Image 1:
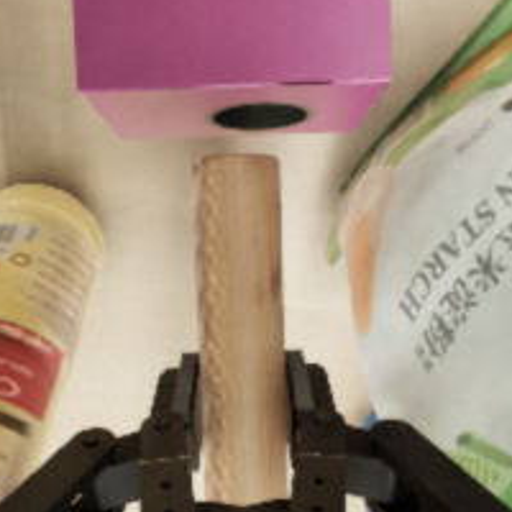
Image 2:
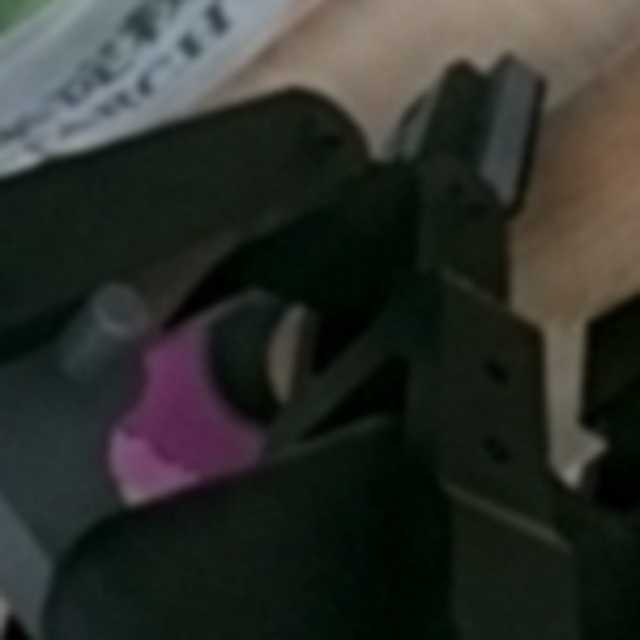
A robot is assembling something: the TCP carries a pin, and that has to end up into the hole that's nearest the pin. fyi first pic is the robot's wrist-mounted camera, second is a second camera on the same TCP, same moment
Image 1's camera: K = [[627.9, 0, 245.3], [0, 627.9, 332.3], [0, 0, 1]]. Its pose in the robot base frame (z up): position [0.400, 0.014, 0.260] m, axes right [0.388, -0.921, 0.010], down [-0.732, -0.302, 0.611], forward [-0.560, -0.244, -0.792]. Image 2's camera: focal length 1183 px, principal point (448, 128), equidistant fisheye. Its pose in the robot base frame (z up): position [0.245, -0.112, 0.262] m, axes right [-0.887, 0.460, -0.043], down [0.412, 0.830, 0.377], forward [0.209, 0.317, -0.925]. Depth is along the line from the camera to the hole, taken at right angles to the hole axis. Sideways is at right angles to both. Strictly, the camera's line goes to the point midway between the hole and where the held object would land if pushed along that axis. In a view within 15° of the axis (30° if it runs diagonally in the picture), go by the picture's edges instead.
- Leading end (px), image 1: (235, 159)
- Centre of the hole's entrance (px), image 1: (259, 117)
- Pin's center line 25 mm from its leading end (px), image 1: (238, 241)
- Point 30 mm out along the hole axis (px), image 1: (263, 216)
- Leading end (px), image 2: (333, 370)
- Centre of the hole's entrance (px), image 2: (278, 359)
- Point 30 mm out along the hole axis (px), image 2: (339, 320)
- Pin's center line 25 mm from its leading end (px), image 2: (396, 330)
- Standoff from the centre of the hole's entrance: 1.24 cm
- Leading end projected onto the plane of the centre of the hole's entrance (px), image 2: (308, 384)
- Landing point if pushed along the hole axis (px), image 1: (233, 117)
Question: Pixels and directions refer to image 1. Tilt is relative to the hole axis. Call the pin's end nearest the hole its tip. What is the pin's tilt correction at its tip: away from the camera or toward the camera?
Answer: The tip needs 4° away from the camera.
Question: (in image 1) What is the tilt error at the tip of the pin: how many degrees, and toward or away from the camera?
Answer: 4° toward the camera
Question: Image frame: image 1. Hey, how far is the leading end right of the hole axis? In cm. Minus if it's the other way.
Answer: -0.79
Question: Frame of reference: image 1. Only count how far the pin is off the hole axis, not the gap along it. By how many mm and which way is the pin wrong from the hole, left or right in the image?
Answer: 7.9 mm left
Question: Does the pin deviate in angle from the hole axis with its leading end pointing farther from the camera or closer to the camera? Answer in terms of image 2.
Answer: Closer
